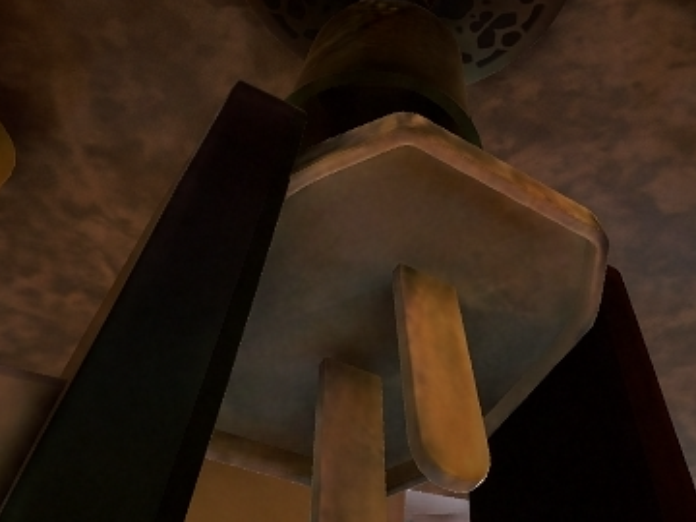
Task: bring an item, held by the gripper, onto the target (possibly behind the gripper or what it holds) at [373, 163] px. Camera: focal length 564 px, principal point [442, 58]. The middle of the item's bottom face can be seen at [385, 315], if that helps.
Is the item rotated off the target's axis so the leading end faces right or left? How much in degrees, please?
6° left
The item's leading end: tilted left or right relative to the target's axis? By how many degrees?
6° left
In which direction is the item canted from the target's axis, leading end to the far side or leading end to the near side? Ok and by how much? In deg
10° to the far side
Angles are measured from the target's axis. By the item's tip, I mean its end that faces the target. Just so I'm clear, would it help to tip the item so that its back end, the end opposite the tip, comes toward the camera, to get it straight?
No
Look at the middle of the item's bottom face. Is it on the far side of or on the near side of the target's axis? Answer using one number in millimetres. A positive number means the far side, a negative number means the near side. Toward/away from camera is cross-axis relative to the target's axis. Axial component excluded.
-2.1
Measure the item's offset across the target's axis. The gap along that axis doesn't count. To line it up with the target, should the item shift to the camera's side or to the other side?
the other side
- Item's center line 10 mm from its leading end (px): [391, 413]
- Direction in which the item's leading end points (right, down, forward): [-0.14, -0.37, 0.92]
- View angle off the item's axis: 46°
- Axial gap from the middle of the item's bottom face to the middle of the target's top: 23.7 mm
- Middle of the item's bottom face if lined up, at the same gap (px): [350, 326]
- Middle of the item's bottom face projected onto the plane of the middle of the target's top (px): [399, 153]
